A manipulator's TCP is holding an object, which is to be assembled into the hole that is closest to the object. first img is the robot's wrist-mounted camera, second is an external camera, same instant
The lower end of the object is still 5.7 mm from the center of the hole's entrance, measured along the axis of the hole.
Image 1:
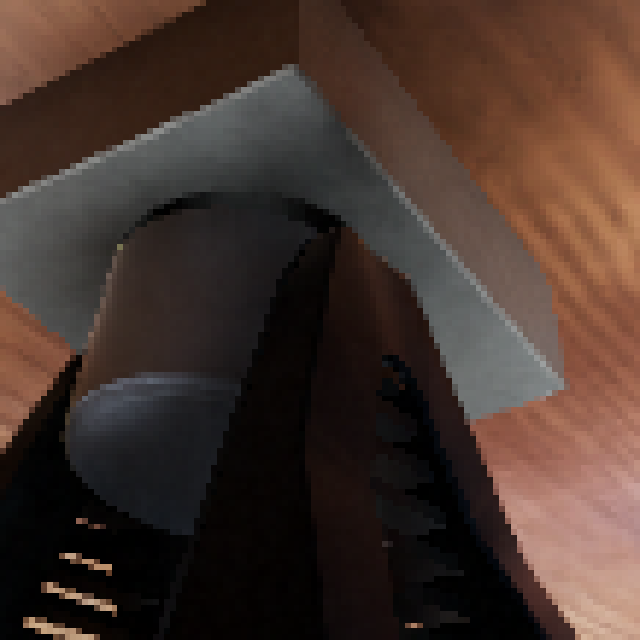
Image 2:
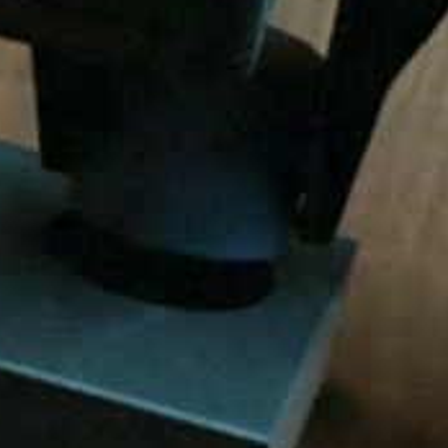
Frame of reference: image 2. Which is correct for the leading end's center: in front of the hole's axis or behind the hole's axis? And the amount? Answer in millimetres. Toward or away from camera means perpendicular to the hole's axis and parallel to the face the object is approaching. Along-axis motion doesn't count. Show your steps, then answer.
Image 2: leading end at (177, 217), hole at (160, 257)
Image 1: leading end at (238, 301), hole at (245, 278)
Let g be the gap along the axis, d the offset away from image 2's camera, and s the offset to the right in image 2
s ≈ 1.0 mm
In image 2 it looks 5.9 mm out along the axis: 0.92 g + 0.39 d = 5.9
In image 1 it looks 3.0 mm out along the axis: 0.77 g - 0.47 d - 0.44 s = 3.0
Solving: g = 5.6 mm, d = 1.9 mm
Answer: behind, 1.9 mm

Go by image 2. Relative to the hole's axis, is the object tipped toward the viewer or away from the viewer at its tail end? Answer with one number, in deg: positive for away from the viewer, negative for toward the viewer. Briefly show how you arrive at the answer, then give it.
If it were straight, the object would be seen about 68° from end-on
It's seen about 73° from end-on
Its tail end leans 73 - 68 = 5° away from the viewer, so its leading end points toward the viewer
Answer: 5
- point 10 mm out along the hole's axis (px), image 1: (240, 339)
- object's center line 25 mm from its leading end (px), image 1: (207, 465)
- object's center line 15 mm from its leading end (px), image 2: (201, 115)
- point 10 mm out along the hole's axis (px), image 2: (175, 192)
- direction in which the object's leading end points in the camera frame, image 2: [-0.22, 0.93, 0.29]
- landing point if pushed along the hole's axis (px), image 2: (168, 254)
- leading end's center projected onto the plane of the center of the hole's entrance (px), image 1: (242, 267)
